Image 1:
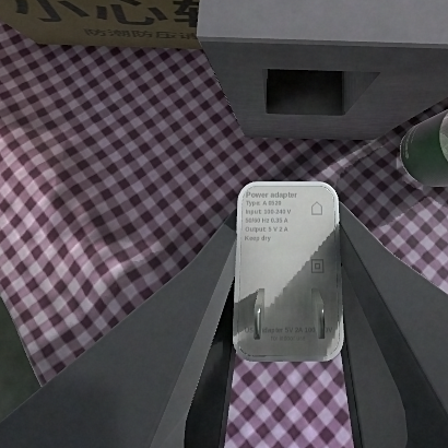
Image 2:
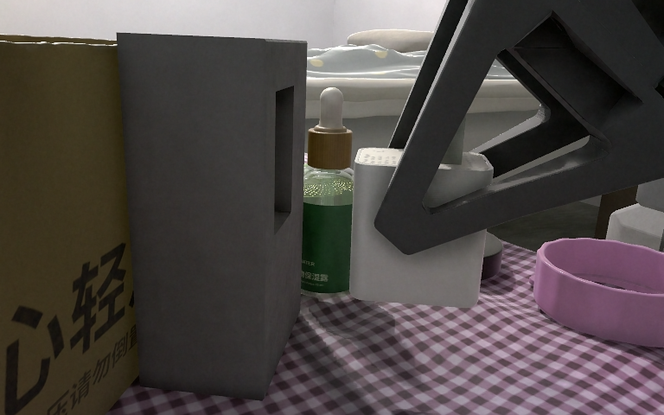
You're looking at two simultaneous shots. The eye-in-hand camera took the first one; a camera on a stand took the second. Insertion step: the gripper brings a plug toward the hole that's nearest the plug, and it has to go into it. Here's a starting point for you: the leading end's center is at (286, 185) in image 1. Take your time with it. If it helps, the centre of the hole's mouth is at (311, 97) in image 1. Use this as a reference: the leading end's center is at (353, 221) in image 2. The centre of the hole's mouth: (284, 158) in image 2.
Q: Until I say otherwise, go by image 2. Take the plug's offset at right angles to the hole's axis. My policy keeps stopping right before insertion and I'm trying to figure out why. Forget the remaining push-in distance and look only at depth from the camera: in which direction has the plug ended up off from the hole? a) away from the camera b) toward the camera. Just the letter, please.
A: b
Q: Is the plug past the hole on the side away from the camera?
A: No
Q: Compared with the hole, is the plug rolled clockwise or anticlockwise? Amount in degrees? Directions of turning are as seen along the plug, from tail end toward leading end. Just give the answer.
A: anticlockwise, 1 degree
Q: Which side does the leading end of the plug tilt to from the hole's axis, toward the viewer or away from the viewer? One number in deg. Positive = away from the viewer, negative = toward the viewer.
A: -1
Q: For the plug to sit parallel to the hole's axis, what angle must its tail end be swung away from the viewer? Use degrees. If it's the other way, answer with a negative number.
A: -1
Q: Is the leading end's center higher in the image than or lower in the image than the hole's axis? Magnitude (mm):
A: lower, 19 mm
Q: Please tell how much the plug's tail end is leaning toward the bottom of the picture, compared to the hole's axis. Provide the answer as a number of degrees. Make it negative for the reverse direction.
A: -1
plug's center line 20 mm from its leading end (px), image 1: (286, 253)
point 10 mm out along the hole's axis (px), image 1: (311, 131)
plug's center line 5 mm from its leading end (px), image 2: (369, 222)
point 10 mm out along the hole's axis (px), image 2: (314, 160)
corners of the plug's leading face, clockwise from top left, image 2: (358, 147), (353, 269), (348, 298), (353, 162)
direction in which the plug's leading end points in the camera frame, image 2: [-0.99, -0.06, 0.10]
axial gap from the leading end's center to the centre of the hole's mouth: 24 mm
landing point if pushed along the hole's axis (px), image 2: (279, 215)
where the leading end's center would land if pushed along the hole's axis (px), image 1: (288, 111)
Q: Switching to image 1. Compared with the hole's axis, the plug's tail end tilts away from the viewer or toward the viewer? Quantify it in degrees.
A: toward, 1 degree
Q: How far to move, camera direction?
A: 17 mm toward the camera.
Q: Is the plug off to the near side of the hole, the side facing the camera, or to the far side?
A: far
